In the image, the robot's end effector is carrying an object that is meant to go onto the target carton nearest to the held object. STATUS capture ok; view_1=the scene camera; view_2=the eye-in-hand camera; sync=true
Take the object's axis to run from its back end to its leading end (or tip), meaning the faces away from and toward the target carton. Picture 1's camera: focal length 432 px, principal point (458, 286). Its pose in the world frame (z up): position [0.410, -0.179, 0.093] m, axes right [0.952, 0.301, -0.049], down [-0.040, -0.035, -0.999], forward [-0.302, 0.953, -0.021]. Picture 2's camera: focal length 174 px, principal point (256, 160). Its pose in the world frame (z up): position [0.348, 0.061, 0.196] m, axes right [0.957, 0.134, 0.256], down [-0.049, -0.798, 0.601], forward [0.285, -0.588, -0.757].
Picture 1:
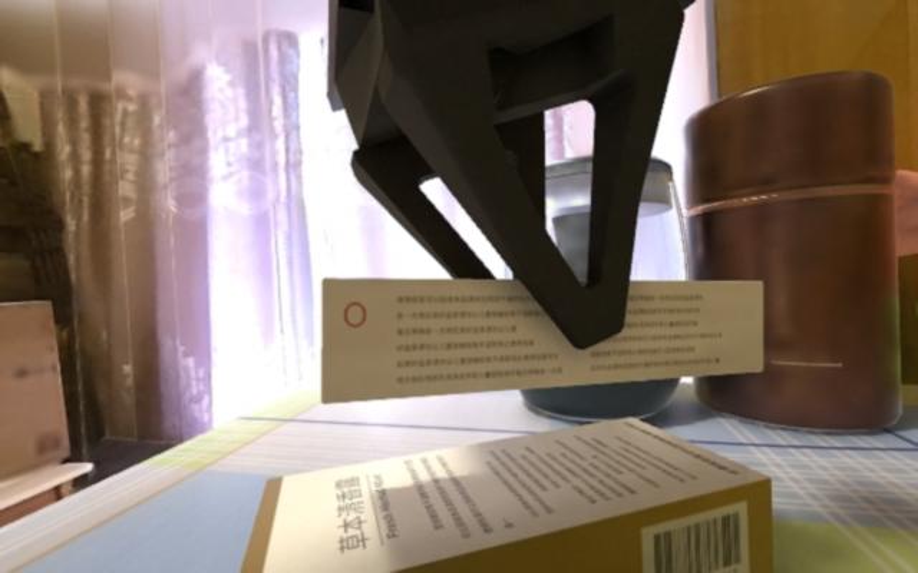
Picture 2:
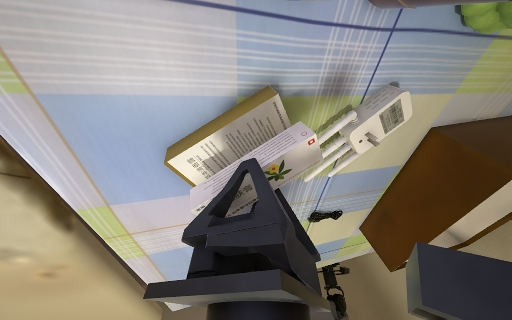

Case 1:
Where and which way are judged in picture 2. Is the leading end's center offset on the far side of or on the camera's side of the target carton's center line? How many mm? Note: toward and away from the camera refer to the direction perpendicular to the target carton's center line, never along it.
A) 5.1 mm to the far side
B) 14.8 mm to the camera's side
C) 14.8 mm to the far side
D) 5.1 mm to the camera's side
A
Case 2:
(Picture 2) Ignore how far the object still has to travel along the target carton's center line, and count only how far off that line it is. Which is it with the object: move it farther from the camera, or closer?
Move it closer to the camera, 5.1 mm.
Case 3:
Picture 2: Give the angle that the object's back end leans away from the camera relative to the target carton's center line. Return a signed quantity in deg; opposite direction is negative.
-1
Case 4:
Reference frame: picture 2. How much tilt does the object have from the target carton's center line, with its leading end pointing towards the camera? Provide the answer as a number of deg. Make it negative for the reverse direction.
-1
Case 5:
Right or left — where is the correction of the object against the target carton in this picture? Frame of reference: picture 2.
Left
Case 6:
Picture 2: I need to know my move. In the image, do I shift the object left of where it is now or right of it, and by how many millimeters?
Left of it, 12.9 mm
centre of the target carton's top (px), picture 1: (505, 477)
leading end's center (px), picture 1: (545, 372)
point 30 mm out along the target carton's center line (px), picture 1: (500, 380)
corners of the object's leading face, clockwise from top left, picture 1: (322, 372), (671, 353), (764, 371), (321, 405)
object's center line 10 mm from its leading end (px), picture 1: (545, 338)
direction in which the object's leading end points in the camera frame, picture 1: [0.00, 1.00, 0.00]
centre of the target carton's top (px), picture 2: (233, 149)
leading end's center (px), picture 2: (252, 167)
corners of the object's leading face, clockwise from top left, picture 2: (189, 189), (300, 120), (309, 146), (211, 206)
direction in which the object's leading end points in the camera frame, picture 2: [-0.30, -0.57, 0.77]
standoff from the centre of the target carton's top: 33.0 mm
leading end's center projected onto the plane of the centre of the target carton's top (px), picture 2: (245, 149)
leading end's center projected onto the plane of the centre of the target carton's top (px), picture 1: (550, 482)
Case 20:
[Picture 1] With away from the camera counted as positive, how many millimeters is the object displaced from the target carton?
-2.8 mm
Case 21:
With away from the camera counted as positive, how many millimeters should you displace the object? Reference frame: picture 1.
2.8 mm
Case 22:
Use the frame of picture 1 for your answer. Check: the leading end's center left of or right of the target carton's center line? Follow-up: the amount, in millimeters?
13.6 mm right
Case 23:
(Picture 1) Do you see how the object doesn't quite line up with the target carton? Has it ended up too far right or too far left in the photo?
It's ended up too far right.
